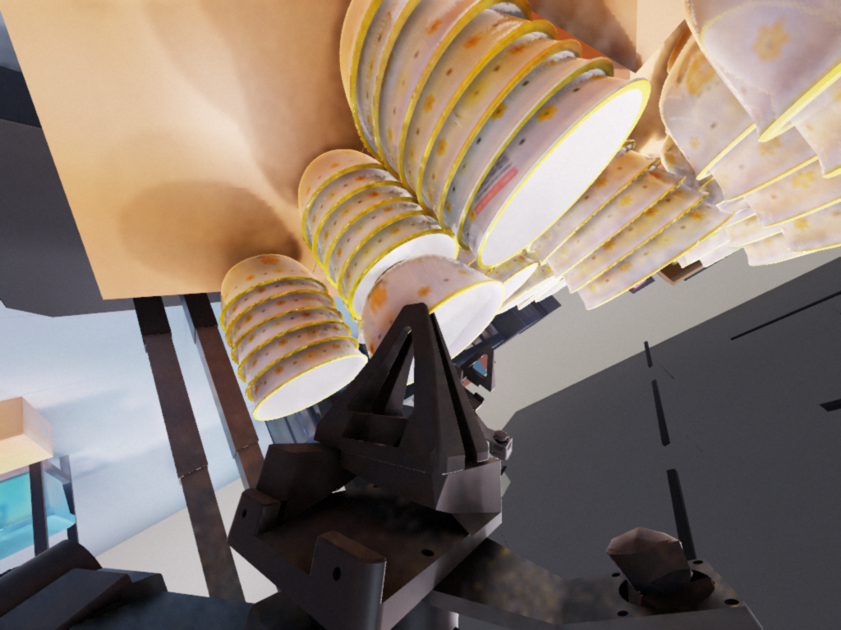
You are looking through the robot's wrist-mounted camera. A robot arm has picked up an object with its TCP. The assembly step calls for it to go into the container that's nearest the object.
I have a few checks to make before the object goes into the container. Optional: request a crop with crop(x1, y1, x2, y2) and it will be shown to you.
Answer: crop(290, 160, 540, 410)
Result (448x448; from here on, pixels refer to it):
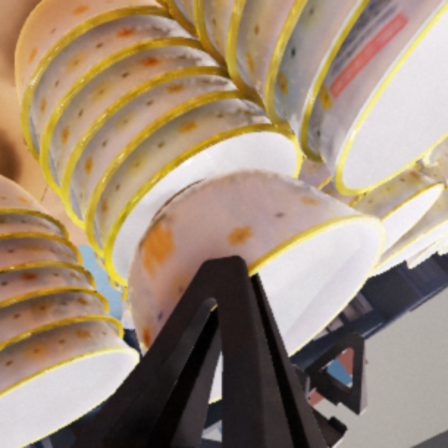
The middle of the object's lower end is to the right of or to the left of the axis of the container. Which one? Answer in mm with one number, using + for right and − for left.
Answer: -7.9
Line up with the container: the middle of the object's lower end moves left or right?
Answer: right
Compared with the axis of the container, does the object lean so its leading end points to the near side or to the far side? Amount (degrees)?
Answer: far side, 8°
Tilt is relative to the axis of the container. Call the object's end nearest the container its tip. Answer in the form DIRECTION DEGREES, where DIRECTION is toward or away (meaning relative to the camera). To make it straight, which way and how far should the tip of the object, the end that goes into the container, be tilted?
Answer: toward 8
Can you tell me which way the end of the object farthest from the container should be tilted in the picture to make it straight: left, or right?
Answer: Left
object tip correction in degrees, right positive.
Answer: 4
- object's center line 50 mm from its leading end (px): [256, 298]
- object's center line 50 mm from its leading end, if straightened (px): [253, 306]
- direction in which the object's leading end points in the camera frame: [-0.56, -0.71, 0.43]
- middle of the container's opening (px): [210, 217]
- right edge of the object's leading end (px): [245, 187]
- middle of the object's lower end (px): [197, 225]
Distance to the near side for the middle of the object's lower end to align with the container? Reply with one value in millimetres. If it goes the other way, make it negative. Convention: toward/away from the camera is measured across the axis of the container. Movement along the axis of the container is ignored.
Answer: -15.0
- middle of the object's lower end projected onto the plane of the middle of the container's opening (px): [190, 215]
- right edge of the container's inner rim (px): [298, 155]
